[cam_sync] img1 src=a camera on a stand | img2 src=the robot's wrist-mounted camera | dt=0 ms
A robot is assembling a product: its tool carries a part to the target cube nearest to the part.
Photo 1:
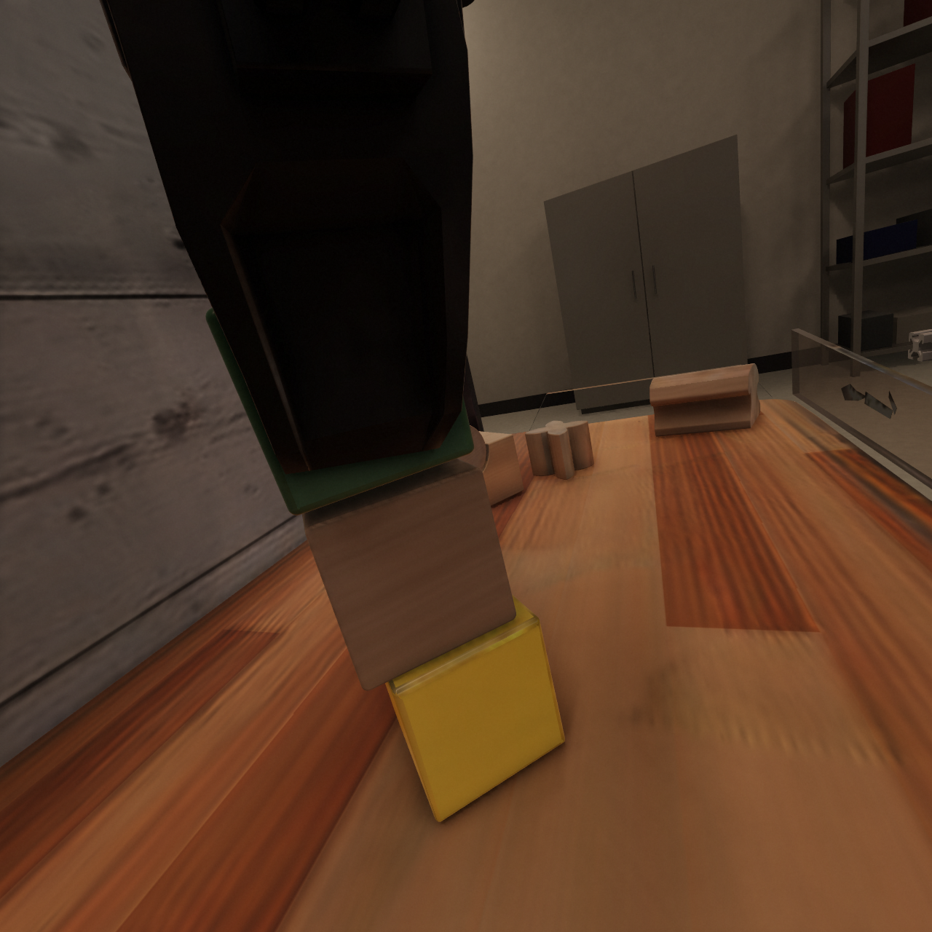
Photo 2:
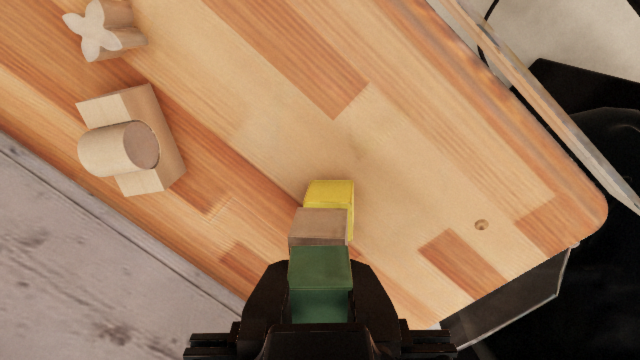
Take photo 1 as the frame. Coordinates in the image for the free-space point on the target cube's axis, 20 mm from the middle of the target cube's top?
(345, 367)
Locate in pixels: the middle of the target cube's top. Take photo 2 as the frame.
(316, 260)
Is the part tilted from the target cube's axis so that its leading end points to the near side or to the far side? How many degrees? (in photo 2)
1° to the near side
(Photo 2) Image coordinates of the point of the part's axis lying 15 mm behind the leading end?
(319, 288)
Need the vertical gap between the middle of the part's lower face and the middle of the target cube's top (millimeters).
4
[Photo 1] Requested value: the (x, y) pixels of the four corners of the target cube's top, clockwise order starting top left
(295, 484), (427, 442), (482, 465), (302, 529)
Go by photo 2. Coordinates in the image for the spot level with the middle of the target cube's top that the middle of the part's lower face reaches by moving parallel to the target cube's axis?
(320, 261)
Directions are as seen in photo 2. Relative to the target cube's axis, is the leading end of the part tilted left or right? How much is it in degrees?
7° left
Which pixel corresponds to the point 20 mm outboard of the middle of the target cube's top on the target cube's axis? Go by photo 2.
(311, 288)
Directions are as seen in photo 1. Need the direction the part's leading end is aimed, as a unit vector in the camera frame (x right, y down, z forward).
[0.21, 0.89, 0.40]
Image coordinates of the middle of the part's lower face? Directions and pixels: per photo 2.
(319, 266)
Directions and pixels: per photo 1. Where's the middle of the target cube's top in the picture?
(378, 476)
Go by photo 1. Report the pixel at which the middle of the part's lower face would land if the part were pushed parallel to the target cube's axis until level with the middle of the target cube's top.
(378, 478)
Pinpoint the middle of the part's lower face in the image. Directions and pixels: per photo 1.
(372, 457)
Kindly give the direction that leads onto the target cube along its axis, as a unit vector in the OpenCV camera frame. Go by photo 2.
[0.12, -0.45, 0.89]
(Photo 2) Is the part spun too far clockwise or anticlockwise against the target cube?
clockwise
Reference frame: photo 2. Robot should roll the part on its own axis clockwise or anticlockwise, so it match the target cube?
anticlockwise
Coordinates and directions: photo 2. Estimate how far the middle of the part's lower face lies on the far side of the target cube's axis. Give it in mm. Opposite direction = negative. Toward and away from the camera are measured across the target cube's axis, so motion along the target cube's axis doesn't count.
0
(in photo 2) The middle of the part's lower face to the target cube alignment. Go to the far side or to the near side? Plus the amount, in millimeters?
0 mm
